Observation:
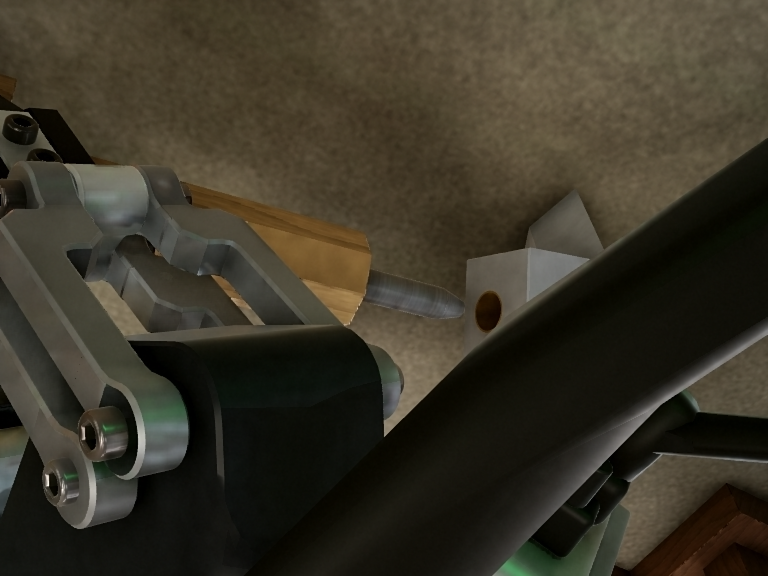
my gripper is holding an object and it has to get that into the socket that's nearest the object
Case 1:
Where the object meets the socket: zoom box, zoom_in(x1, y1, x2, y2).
zoom_in(380, 200, 580, 400)
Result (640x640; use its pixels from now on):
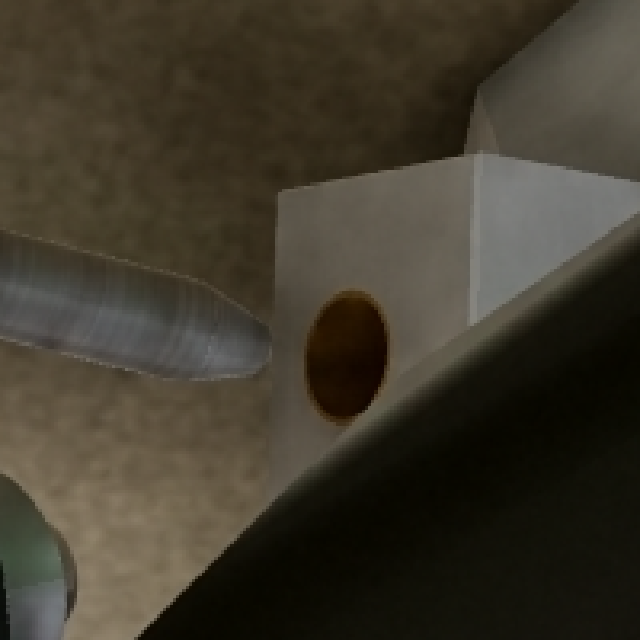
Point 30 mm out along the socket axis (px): (40, 313)
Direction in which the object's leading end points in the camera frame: [0.89, 0.23, 0.39]
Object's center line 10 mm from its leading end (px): (146, 320)
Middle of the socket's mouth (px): (346, 357)
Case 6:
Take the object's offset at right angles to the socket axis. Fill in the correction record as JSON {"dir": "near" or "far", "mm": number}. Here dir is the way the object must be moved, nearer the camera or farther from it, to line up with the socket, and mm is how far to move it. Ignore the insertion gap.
{"dir": "far", "mm": 5.7}
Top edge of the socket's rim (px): (355, 295)
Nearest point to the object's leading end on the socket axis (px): (216, 338)
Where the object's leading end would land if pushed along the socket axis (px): (391, 367)
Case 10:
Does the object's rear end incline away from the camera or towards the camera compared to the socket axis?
Away
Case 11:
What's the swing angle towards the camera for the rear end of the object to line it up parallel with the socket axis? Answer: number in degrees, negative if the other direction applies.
9
